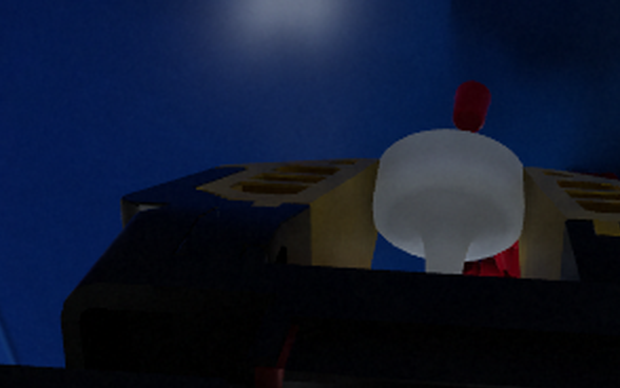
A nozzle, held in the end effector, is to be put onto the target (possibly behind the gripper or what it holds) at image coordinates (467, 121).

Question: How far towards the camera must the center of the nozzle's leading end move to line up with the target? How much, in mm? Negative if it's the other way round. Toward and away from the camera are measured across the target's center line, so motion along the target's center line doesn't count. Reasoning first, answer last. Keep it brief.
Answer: Leading end at x=451, y=177, target at x=467, y=121
Gap along the axis ≈ 7.7 mm
Pushed straight on, it lands at x=456, y=156
Its miss has a component of 36.1 px away from the camera
Scale that way ≈ 3.76 px/mm
Offset = 36.1 / 3.76 = 9.6 mm
=> 9.6

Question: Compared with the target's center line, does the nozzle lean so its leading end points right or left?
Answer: left

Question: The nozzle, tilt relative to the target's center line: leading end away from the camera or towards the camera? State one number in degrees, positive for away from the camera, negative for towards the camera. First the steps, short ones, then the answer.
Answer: Leading end at x=451, y=177
20 mm back along its center line: x=444, y=261
If it were straight, that would be at x=437, y=241
The difference has a component of 21.5 px away from the camera
At about 3.98 px/mm, that's 21.5 / 3.98 = 5.4 mm
Its back end leans asin(5.4 / 20) = 16° that way, so its leading end points towards the camera
=> -16

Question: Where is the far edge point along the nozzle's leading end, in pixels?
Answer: x=440, y=218

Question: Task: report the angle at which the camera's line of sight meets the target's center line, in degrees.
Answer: 34

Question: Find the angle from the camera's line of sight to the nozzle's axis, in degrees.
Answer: 54

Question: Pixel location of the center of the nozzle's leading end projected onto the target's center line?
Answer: x=463, y=141
